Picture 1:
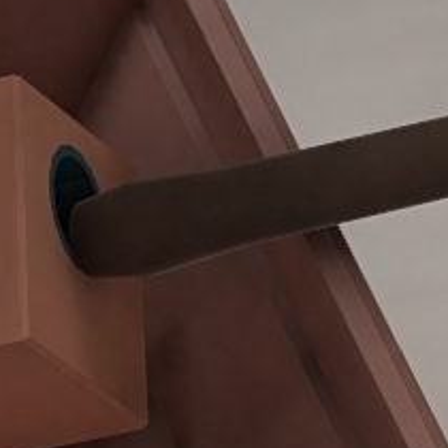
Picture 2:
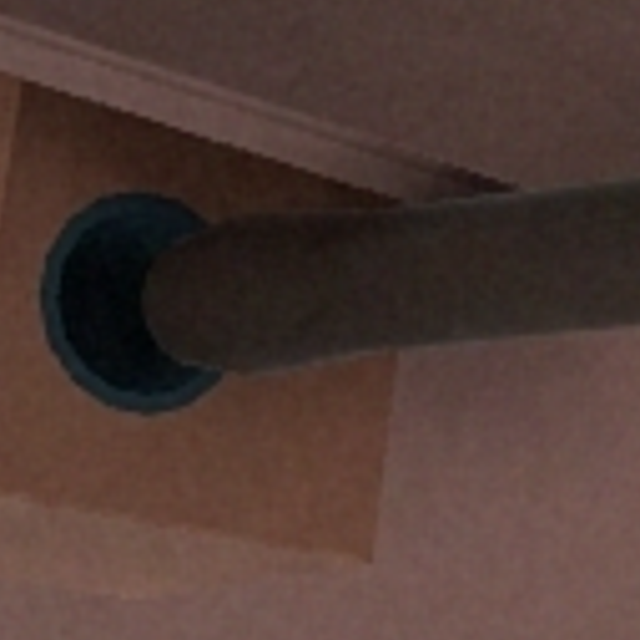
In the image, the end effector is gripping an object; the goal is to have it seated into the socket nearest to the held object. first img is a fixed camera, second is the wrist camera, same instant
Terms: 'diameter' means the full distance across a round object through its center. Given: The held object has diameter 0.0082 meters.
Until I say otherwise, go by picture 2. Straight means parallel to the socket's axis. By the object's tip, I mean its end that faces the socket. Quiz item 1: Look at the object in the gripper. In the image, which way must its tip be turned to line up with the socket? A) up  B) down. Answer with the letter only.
B
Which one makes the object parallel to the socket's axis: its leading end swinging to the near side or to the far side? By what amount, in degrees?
1 degree to the near side
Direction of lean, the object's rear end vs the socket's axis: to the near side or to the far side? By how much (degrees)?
1 degree to the near side
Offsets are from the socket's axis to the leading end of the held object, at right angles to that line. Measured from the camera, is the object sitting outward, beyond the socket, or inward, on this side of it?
Outward
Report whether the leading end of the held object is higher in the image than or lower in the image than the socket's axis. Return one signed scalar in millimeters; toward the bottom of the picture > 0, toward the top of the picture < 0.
0.6
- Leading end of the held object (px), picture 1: (88, 241)
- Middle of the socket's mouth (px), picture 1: (78, 209)
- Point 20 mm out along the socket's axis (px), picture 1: (292, 162)
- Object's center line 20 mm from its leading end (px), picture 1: (295, 192)
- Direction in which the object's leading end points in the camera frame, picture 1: [-0.88, 0.21, 0.43]
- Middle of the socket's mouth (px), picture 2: (144, 302)
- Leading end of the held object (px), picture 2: (201, 300)
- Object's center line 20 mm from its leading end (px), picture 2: (444, 273)
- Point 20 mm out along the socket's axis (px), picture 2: (384, 242)
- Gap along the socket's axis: 0.6 mm
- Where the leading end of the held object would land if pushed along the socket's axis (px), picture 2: (195, 302)
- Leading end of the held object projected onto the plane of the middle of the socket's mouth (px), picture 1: (82, 242)
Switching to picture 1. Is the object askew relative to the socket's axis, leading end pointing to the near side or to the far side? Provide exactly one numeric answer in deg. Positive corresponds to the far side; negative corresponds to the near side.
4
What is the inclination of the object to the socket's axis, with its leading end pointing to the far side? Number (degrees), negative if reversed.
4
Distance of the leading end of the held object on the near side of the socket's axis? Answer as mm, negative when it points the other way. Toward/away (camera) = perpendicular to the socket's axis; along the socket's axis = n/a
0.6
